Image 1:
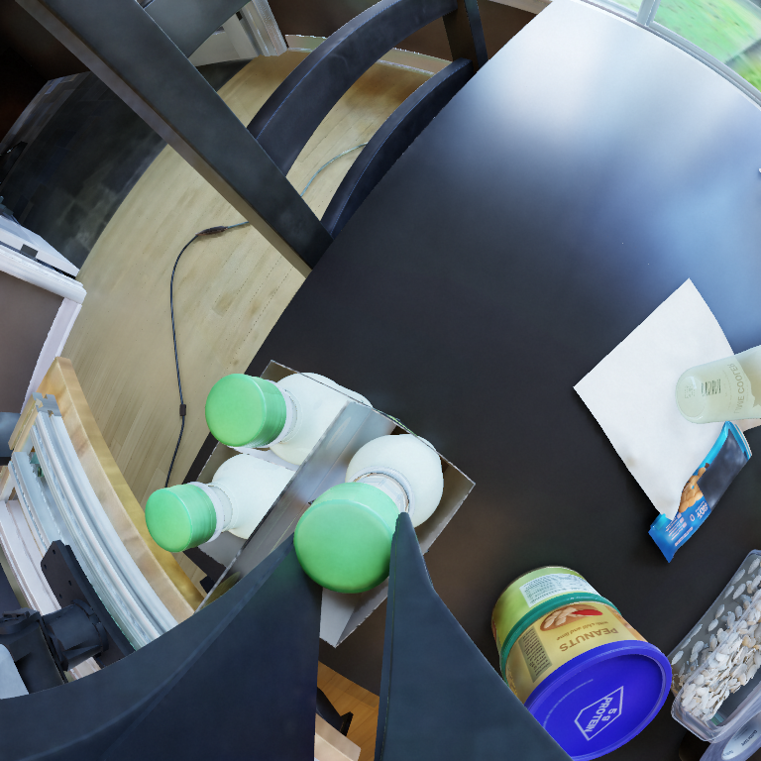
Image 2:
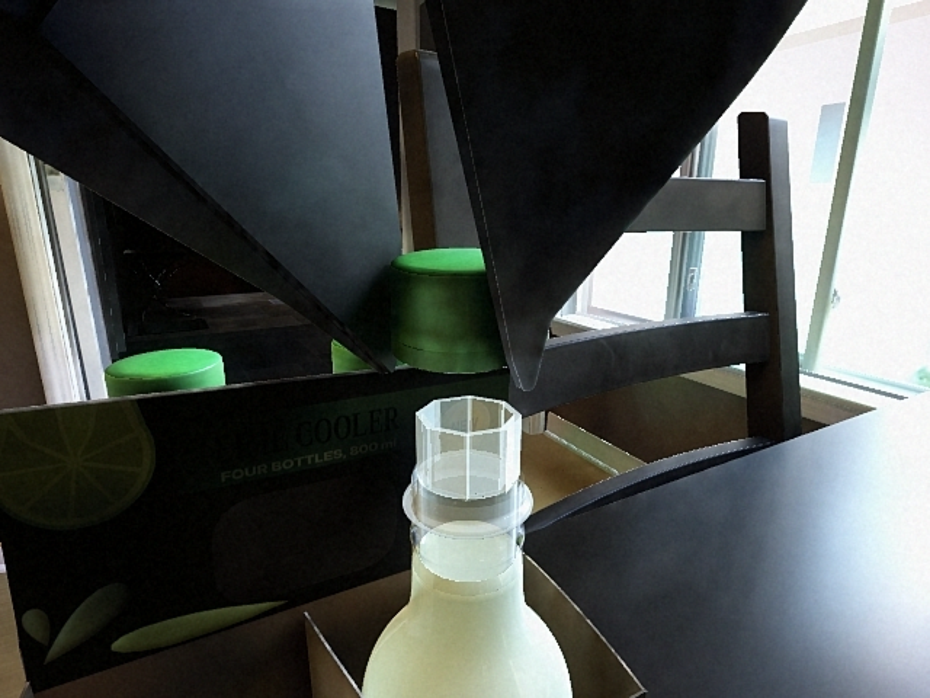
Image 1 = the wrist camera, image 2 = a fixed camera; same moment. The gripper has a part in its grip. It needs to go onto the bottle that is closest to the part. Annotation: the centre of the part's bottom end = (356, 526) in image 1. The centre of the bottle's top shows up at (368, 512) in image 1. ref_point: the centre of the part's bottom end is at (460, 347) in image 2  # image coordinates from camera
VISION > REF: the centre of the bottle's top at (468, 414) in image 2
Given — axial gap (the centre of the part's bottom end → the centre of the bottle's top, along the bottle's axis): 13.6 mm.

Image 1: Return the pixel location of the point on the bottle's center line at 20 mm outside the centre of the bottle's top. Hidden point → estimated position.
(354, 528)

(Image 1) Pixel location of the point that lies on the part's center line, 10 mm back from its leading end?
(348, 539)

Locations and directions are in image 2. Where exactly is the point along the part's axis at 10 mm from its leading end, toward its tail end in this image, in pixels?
(460, 295)

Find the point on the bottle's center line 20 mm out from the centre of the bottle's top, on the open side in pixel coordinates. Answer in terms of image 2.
(468, 313)

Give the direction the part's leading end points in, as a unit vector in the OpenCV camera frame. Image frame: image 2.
[0.00, 0.94, 0.35]

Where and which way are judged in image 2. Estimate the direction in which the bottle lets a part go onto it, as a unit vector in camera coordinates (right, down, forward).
[0.00, 0.96, 0.26]

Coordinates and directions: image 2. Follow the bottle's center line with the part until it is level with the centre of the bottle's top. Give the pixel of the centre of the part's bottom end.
(460, 415)

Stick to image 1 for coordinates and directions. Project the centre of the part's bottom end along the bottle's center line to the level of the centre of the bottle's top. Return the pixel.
(365, 516)

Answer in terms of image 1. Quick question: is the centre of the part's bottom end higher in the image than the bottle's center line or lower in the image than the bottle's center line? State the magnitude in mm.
lower, 1.1 mm

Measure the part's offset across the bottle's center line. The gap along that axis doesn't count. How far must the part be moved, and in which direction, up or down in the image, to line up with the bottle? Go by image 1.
1.1 mm up

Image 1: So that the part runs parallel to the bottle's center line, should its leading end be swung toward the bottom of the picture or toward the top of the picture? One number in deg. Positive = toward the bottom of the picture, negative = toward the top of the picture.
5

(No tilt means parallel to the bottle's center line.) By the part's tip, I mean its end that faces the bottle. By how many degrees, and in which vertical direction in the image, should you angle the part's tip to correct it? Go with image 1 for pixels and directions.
5° down

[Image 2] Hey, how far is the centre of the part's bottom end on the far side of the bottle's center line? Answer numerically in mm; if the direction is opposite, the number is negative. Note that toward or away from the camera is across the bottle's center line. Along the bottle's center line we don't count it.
-0.5

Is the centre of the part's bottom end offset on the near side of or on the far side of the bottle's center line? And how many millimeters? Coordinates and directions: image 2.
near side, 0.5 mm

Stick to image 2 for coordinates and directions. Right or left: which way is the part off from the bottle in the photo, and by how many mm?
Left, 1.5 mm

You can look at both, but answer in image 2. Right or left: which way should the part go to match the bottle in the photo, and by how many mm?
Right, 1.5 mm
